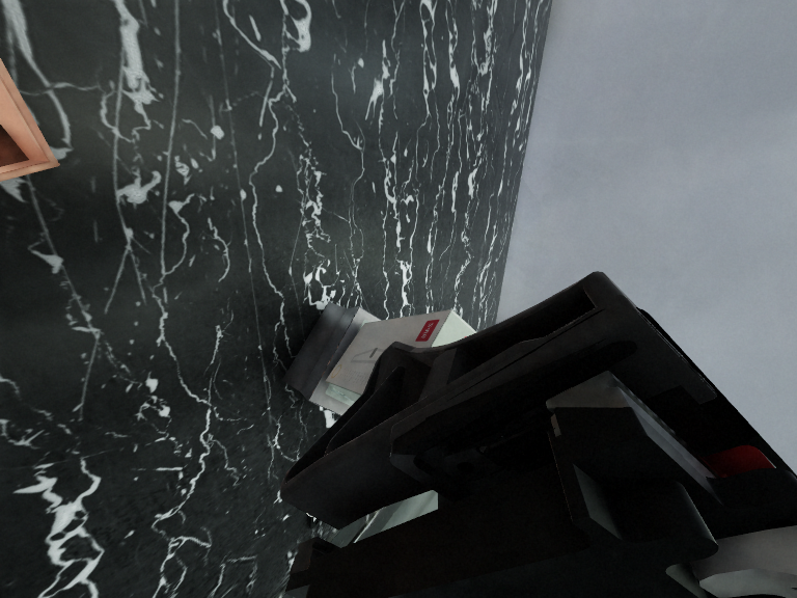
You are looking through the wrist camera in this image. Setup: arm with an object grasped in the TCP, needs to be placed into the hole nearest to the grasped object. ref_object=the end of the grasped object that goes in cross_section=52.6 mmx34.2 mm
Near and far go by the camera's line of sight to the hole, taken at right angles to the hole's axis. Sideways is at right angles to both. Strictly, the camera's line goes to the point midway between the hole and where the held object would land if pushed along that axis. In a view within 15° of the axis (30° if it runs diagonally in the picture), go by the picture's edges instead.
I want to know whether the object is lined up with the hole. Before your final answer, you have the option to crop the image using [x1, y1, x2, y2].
[260, 260, 420, 420]
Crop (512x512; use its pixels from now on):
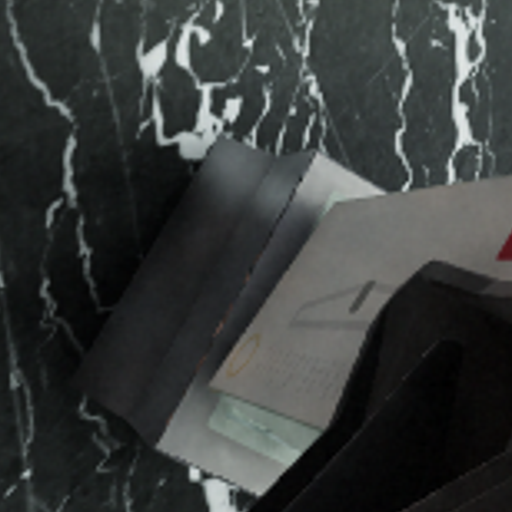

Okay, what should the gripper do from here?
Tilt the object's tail end 3° toward the bottom of the picture, pivoting on its leading end. Turn it 8° anticlockwise, as seen from its tail end. Move the object 1 mm toward the bottom of the picture and 7 mm further from the camera. Then slide it straight in.

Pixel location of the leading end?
(327, 331)

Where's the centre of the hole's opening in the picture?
(344, 342)

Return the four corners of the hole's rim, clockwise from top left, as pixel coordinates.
(334, 207), (452, 276), (354, 479), (223, 416)

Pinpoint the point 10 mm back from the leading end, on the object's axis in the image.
(343, 333)

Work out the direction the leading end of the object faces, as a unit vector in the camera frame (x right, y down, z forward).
[-0.47, 0.12, 0.88]

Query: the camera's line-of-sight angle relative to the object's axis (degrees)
22

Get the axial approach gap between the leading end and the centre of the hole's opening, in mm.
6

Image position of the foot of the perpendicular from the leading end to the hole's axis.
(352, 345)

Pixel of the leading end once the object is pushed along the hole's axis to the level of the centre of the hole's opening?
(320, 328)

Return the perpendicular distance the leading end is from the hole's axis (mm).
7
